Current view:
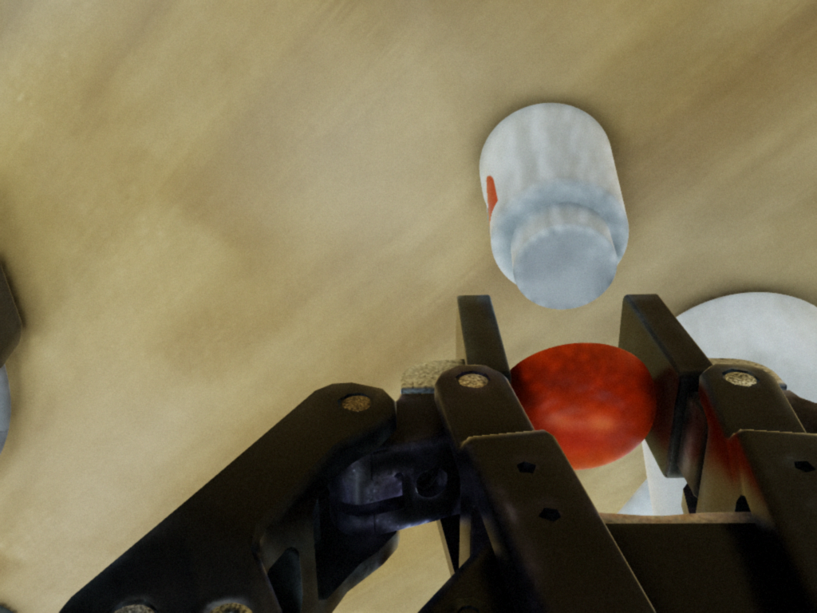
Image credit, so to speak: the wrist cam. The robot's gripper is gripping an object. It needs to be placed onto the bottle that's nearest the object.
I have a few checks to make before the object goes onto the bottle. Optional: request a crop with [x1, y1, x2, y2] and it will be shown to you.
[340, 90, 740, 490]
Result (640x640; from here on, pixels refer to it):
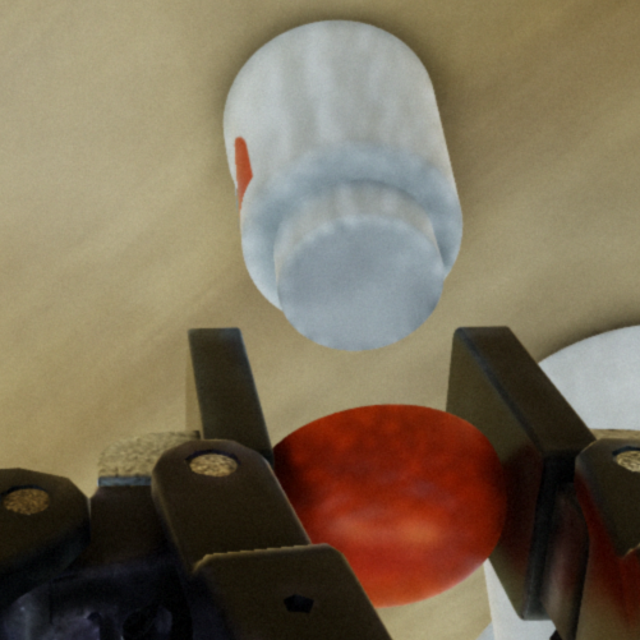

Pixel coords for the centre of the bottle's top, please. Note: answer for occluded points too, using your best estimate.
[360, 287]

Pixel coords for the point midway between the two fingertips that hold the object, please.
[343, 391]

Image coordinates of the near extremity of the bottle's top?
[348, 217]

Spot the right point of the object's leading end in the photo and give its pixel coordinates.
[499, 463]

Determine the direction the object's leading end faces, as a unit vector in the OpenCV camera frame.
[-0.01, -0.71, 0.71]

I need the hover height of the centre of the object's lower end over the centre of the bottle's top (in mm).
27

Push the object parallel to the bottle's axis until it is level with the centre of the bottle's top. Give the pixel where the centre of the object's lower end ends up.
[349, 348]

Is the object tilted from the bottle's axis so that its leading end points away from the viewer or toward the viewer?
toward

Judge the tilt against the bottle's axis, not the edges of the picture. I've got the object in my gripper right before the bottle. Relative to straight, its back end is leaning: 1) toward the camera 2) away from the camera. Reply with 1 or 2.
2

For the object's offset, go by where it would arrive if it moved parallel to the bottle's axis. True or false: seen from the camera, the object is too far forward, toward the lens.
False

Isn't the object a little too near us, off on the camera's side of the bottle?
No
